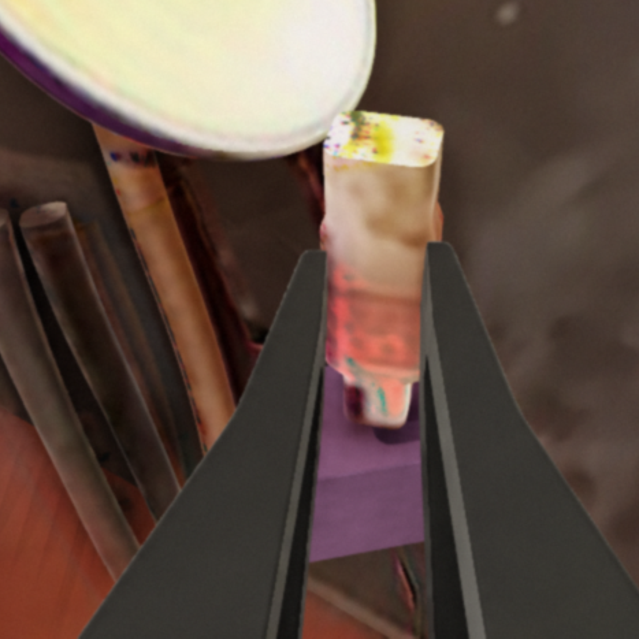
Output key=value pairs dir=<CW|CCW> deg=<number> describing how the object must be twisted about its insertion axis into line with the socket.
dir=CCW deg=24.1
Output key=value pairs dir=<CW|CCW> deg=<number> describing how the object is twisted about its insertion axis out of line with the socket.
dir=CW deg=24.1
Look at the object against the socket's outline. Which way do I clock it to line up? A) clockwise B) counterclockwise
B
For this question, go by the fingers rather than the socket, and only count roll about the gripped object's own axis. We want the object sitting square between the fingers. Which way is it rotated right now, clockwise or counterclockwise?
Right now it's rotated clockwise, by 11.3°.
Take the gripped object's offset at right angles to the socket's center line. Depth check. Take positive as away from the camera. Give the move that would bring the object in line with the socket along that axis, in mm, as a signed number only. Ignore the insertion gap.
+4.4
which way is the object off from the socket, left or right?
left
